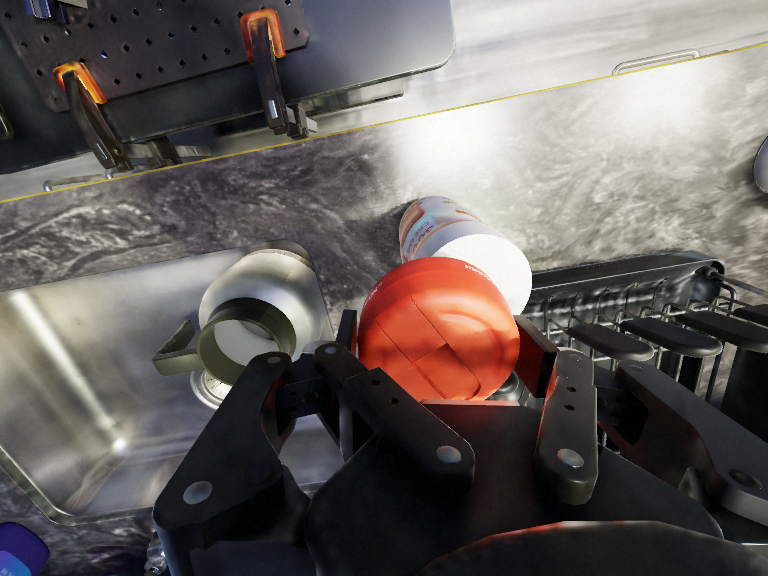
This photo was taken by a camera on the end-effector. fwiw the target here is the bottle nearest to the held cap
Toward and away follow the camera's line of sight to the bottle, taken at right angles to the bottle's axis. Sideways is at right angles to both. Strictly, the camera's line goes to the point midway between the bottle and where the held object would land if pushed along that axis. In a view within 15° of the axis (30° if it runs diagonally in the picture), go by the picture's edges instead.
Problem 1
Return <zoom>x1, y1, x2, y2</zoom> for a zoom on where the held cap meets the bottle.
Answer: <zoom>230, 160, 550, 480</zoom>
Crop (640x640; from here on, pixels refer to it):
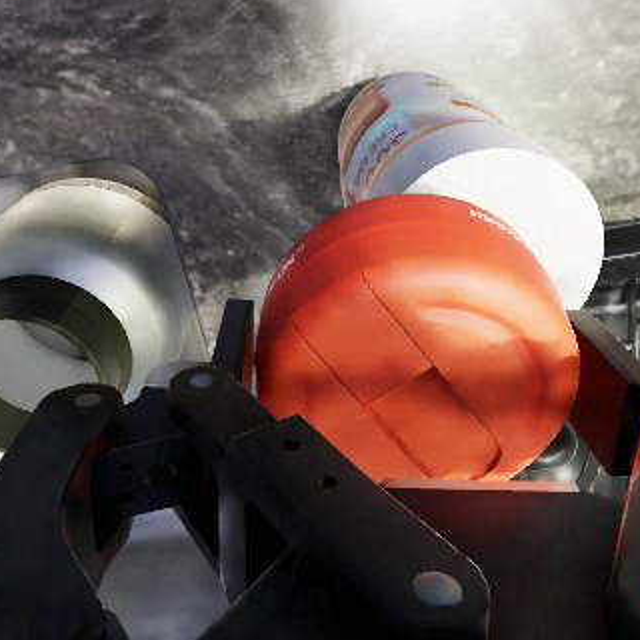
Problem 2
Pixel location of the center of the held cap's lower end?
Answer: (400, 323)
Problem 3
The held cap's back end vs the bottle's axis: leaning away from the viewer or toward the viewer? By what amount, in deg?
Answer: 6° away
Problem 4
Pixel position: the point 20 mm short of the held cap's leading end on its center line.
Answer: (411, 373)
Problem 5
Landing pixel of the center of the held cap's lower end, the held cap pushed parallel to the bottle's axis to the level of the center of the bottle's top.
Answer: (390, 291)
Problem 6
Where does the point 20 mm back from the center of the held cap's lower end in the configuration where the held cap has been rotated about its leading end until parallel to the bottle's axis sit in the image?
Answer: (413, 365)
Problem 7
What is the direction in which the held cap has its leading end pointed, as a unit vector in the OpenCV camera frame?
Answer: [-0.01, -0.49, 0.87]
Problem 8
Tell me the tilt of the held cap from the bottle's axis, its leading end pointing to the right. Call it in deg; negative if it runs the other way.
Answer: 3
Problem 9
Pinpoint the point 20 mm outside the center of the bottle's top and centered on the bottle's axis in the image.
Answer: (506, 296)
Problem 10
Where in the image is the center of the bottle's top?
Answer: (485, 265)
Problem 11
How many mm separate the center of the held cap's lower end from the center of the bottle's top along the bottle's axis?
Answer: 19.3 mm
